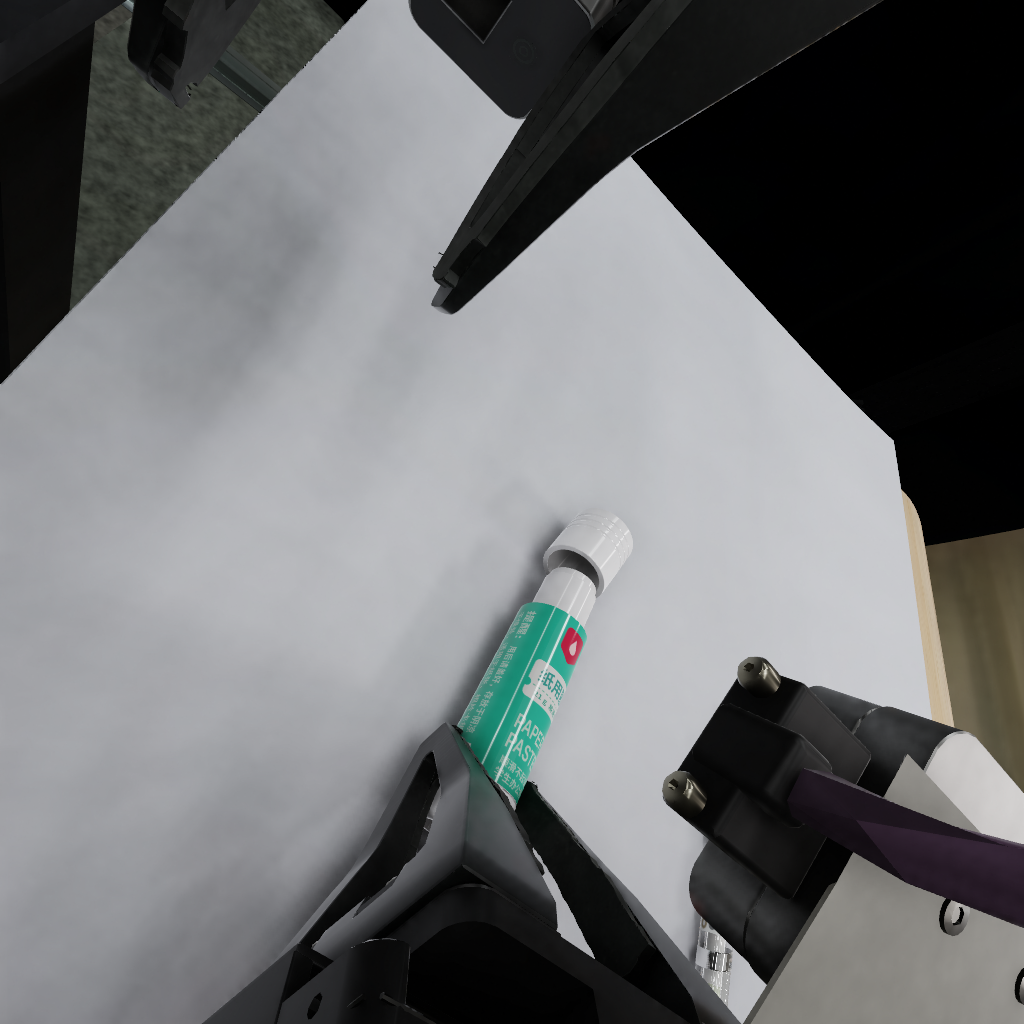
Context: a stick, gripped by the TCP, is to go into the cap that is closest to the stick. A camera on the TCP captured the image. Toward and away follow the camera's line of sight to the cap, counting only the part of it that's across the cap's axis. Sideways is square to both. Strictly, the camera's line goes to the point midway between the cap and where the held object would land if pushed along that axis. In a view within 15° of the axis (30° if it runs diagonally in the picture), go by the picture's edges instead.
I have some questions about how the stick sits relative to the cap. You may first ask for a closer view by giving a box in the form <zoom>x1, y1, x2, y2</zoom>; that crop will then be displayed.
<zoom>390, 480, 700, 790</zoom>
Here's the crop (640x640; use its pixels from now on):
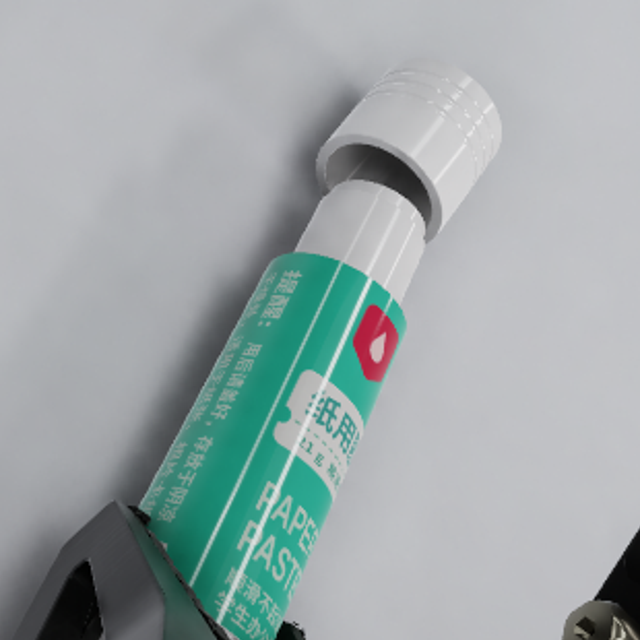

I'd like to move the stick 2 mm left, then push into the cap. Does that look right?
No. Tilt the stick's back end 10° left and 5° closer to the camera, pivoting on its leading end. Then make that move, and slide it straight in.

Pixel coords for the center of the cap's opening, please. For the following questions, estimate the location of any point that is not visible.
(377, 192)

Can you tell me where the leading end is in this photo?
(377, 214)

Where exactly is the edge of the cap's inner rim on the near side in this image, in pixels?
(402, 160)

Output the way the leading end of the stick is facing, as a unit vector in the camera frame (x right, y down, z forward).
[0.42, -0.67, 0.61]

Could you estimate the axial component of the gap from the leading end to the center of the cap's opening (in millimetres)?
3 mm

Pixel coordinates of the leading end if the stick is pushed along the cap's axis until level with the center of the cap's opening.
(386, 202)

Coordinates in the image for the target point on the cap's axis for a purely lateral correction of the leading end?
(367, 204)
